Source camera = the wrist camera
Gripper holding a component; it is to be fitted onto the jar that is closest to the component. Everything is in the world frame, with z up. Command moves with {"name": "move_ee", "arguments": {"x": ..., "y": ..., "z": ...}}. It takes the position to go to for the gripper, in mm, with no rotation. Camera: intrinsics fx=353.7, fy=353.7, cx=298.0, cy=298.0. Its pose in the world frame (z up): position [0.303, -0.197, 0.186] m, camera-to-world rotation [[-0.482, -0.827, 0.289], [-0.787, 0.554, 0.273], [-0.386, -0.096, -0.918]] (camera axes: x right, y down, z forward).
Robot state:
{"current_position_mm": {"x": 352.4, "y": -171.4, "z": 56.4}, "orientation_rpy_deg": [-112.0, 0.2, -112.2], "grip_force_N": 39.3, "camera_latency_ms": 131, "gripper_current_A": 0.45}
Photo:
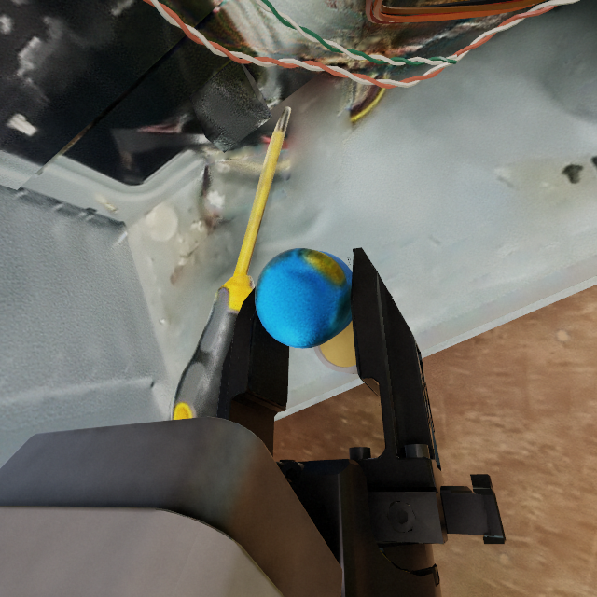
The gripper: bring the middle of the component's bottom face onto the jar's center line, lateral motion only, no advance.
{"name": "move_ee", "arguments": {"x": 335.8, "y": -166.9, "z": 56.4}}

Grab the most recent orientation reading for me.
[-112.0, 0.2, -112.2]

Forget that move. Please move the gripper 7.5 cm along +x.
{"name": "move_ee", "arguments": {"x": 427.4, "y": -171.4, "z": 56.4}}
